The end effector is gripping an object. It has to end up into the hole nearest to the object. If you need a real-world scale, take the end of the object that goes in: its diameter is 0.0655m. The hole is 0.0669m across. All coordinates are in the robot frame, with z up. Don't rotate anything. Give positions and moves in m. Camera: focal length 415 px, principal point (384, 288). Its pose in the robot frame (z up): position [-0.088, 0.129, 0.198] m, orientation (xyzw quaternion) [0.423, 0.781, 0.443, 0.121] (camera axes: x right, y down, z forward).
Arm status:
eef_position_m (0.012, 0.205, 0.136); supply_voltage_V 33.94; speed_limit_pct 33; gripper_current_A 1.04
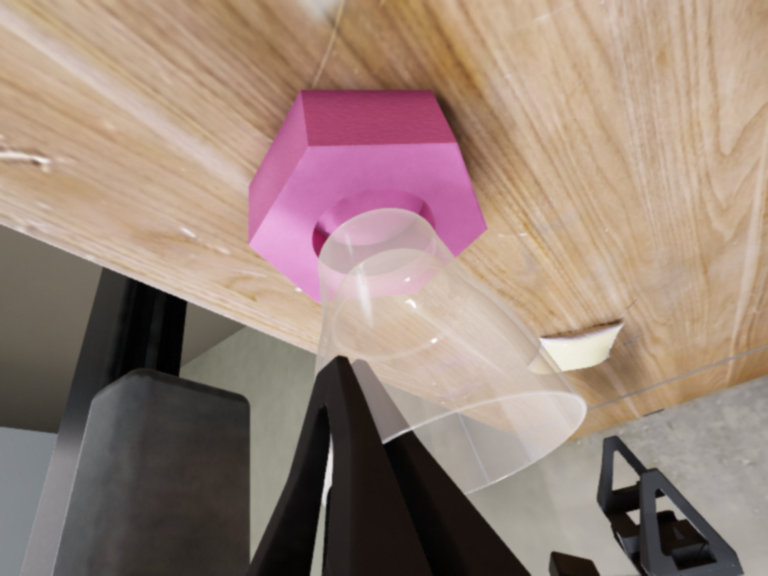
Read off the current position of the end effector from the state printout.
(0.012, 0.205, 0.136)
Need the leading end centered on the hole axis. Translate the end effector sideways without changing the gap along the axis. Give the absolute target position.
(0.015, 0.210, 0.136)
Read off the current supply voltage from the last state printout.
33.94 V
